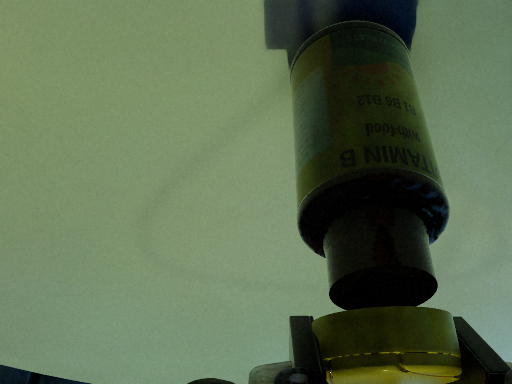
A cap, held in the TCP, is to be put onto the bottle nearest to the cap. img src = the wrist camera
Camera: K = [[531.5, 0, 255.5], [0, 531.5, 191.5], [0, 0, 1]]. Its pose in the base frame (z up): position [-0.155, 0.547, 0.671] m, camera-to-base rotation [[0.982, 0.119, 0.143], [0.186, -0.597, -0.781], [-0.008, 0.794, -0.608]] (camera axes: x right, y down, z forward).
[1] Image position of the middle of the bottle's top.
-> (382, 291)

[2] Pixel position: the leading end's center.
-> (380, 321)

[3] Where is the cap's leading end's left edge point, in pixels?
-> (312, 325)

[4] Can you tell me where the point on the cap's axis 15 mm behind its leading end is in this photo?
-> (386, 376)

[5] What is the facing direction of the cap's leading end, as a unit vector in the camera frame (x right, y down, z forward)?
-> [-0.01, -0.91, 0.42]

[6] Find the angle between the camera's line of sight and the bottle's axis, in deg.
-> 64°

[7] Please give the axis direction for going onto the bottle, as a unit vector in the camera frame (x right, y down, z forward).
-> [0.01, -0.79, 0.61]

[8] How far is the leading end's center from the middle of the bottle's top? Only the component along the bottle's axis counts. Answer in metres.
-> 0.0105 m

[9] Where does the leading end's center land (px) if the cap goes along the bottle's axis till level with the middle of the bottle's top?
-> (375, 288)

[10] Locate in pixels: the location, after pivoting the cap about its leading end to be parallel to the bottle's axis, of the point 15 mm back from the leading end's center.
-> (388, 373)

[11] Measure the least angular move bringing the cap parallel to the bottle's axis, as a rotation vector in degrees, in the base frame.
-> [-12, -4, 0]

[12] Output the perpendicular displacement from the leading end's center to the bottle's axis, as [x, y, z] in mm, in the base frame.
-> [2.7, -1.5, 0.0]

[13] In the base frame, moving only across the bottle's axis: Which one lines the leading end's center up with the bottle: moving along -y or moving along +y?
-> -y

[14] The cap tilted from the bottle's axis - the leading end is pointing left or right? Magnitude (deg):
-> Right, 2°

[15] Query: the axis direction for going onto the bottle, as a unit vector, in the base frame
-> [0.00, 0.00, -1.00]

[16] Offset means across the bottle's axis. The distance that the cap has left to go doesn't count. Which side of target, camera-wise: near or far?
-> Near.

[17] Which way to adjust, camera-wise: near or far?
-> Far.

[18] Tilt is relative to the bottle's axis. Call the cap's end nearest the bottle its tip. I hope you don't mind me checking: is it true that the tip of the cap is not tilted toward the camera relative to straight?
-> No
